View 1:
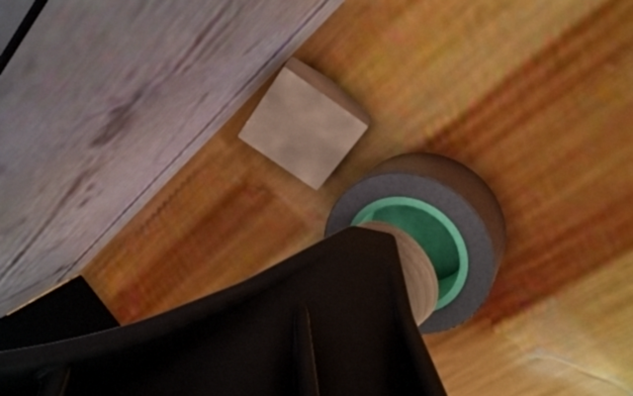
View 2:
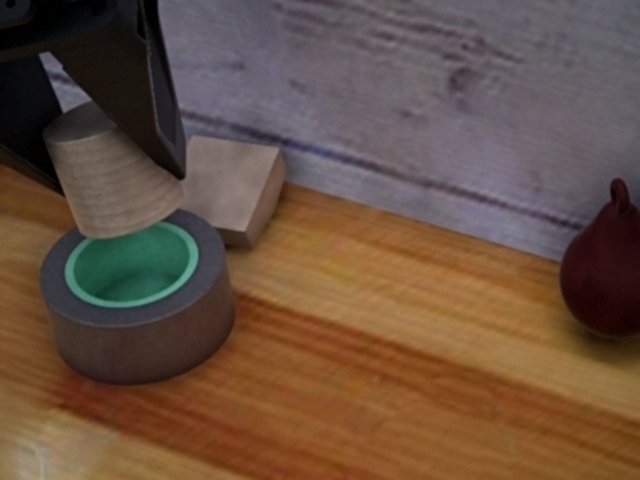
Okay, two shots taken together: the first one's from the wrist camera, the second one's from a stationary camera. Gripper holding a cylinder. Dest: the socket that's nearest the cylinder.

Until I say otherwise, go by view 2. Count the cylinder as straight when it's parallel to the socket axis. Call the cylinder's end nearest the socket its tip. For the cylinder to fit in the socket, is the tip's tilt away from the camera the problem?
No
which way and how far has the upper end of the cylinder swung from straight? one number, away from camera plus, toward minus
+17°
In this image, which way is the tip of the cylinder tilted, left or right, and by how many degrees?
Right, 8 degrees
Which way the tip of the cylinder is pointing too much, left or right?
It points too much to the right.
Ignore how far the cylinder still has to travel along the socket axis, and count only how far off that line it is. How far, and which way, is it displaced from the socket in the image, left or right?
3.4 mm right
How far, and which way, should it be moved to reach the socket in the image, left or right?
3.4 mm left
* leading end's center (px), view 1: (389, 272)
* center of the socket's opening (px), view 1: (404, 256)
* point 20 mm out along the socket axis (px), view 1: (382, 286)
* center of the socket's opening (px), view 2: (131, 262)
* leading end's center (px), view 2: (133, 211)
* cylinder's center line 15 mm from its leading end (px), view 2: (114, 162)
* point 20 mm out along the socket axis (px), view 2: (118, 206)
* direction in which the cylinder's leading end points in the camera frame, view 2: [0.30, 0.87, 0.40]
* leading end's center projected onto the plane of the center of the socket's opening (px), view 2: (144, 261)
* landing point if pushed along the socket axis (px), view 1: (407, 246)
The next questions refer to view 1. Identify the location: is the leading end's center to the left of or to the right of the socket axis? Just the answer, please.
right
